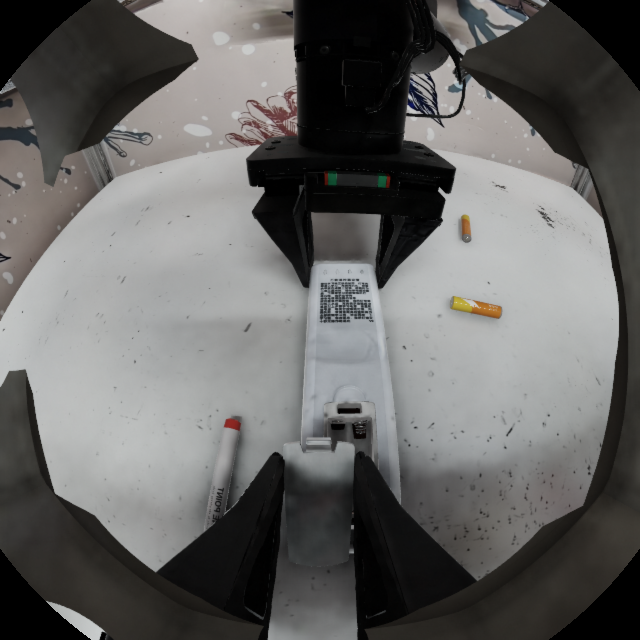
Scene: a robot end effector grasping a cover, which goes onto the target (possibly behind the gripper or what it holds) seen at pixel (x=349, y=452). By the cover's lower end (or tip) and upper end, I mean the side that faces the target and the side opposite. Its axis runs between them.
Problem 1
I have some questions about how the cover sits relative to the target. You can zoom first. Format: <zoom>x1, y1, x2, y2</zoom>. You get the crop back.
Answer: <zoom>120, 240, 460, 580</zoom>
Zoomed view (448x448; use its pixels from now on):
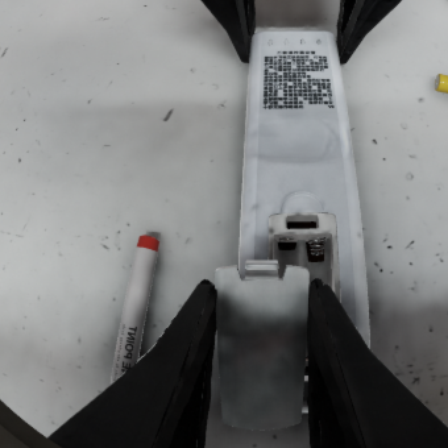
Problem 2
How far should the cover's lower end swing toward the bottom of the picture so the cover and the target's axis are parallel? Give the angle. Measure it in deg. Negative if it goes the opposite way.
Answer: 31
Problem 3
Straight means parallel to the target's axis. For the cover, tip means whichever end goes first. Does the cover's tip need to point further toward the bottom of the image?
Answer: Yes
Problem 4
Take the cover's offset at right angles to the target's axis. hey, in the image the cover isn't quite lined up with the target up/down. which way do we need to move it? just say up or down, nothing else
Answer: down
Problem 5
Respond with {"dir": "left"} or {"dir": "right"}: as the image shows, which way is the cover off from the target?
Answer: {"dir": "left"}
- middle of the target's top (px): [301, 279]
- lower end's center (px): [261, 262]
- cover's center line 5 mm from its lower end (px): [261, 268]
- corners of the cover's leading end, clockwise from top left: [246, 258], [277, 258], [277, 265], [246, 265]
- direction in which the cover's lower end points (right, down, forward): [-0.02, 0.09, 1.00]
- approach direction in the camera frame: [0.02, 0.59, 0.81]
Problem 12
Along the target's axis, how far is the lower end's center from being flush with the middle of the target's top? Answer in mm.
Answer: Hard to tell from nearly end-on: roughly 15 to 29 mm. A look from the side would settle it.
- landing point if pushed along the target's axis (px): [263, 275]
